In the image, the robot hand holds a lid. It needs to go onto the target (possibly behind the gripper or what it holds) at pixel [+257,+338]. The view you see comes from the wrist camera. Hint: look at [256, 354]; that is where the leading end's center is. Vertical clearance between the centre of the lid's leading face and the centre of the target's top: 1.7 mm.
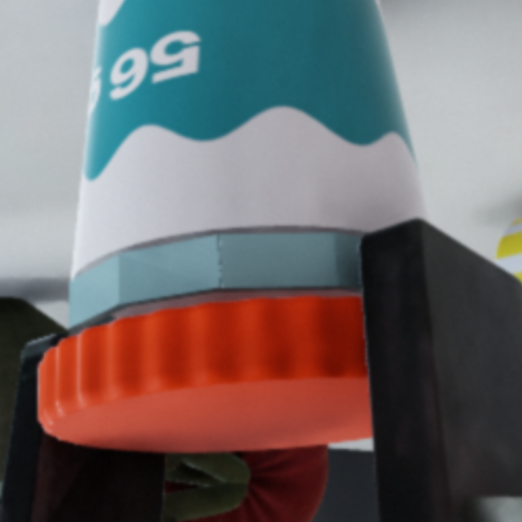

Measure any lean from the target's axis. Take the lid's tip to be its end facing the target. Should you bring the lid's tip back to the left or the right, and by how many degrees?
The right, 2°

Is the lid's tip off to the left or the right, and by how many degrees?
The left, 2°

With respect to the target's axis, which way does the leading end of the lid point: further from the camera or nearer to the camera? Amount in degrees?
0°

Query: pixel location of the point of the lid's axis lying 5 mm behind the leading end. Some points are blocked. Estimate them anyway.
[260, 396]

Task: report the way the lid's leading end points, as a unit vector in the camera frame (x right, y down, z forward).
[-0.05, -0.89, 0.46]

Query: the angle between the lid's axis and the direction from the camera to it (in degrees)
78

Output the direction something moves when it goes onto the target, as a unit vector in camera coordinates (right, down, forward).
[-0.02, -0.89, 0.45]

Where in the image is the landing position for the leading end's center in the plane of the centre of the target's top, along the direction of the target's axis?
[255, 340]
